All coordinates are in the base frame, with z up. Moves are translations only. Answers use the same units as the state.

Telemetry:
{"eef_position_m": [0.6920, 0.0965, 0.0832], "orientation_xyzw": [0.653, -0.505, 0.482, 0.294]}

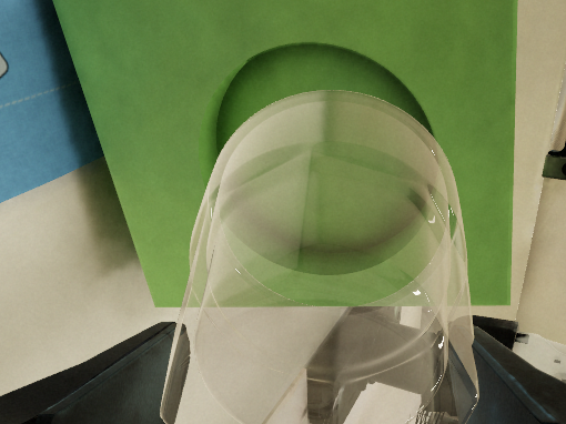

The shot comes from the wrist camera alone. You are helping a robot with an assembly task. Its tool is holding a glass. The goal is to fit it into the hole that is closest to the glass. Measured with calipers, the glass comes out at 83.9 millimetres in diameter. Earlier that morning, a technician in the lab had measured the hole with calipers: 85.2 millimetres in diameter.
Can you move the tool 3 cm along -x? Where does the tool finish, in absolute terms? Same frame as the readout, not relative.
[0.6620, 0.0965, 0.0832]
